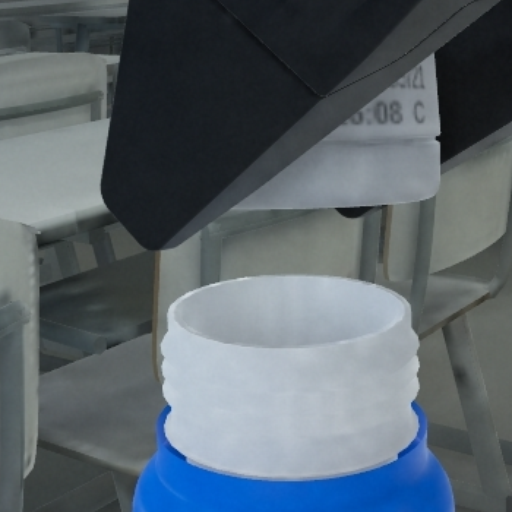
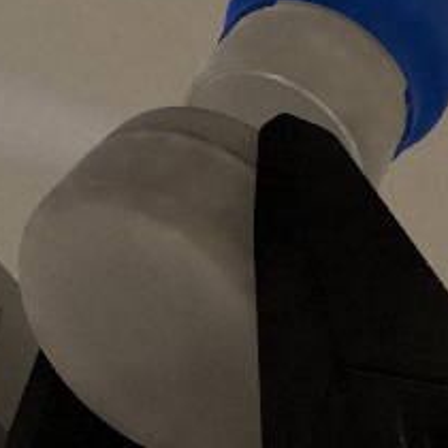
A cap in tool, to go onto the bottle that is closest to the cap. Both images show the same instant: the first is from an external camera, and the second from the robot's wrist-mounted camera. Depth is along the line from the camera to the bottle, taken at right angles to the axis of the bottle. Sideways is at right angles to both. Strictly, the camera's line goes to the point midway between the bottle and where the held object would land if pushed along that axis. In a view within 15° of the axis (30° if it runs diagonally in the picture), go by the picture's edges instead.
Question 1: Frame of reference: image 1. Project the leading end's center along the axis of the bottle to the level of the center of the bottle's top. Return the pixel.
[282, 314]

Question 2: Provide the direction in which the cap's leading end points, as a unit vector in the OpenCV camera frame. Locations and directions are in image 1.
[0.02, 1.00, 0.06]

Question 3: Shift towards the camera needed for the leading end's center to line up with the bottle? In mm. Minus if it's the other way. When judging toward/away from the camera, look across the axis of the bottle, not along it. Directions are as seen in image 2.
+2.6

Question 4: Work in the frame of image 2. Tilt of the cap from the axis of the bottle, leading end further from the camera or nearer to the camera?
Further

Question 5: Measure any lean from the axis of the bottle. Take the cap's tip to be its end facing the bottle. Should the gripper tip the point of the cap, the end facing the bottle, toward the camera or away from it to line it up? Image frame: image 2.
Toward the camera

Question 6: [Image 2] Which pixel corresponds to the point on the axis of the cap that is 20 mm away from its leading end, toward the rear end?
[140, 333]

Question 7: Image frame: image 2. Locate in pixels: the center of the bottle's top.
[270, 150]

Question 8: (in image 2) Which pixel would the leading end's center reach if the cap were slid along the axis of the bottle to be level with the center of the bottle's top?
[263, 159]

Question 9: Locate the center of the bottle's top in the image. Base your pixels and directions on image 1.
[288, 308]

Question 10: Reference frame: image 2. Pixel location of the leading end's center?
[216, 231]

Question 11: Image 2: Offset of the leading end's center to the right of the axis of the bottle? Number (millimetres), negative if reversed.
-0.2

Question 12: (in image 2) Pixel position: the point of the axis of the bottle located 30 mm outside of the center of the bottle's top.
[170, 303]

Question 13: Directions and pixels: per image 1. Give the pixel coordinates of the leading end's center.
[279, 198]

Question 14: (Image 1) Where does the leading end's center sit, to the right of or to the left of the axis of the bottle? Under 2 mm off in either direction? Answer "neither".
neither

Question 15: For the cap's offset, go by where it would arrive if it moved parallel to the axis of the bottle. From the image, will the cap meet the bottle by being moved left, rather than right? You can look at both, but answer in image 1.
No
